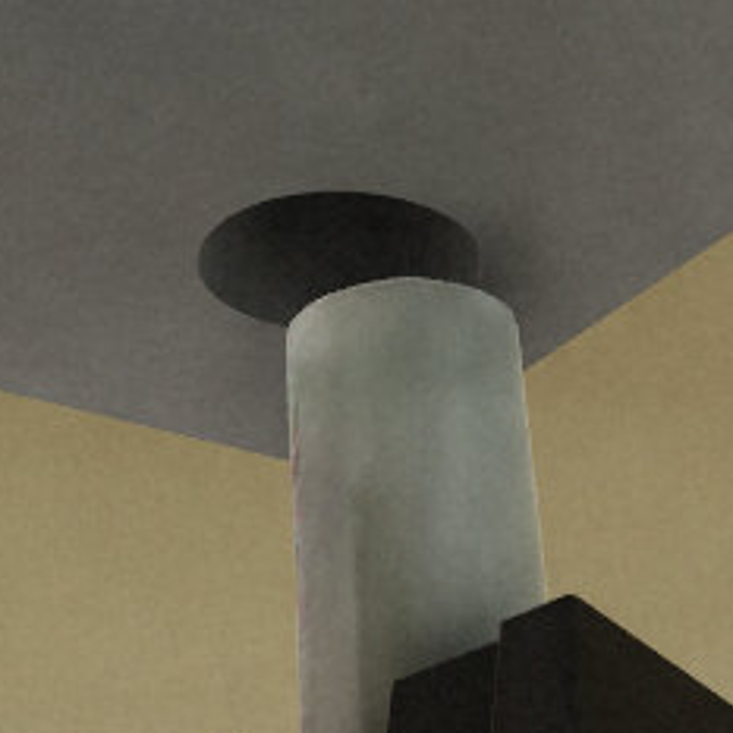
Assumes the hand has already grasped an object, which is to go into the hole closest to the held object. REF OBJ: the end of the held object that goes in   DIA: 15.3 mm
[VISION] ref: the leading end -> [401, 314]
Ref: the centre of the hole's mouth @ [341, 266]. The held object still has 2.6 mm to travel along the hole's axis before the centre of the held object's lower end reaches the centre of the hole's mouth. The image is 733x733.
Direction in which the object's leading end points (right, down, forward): [-0.13, -0.84, 0.53]
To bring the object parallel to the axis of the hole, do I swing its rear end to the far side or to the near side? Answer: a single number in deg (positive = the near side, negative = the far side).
+0.4
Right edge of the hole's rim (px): [483, 267]
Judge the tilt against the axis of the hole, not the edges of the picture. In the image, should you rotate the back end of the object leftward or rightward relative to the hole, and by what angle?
Leftward, 3.6°
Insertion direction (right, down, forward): [-0.07, -0.83, 0.55]
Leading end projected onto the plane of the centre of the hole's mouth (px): [401, 280]
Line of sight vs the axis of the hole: 59.9°
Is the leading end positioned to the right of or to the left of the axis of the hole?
Right
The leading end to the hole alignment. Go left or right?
Left
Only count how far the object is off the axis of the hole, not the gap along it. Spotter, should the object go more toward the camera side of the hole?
Yes
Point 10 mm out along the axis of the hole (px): [337, 403]
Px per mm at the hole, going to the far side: 7.7
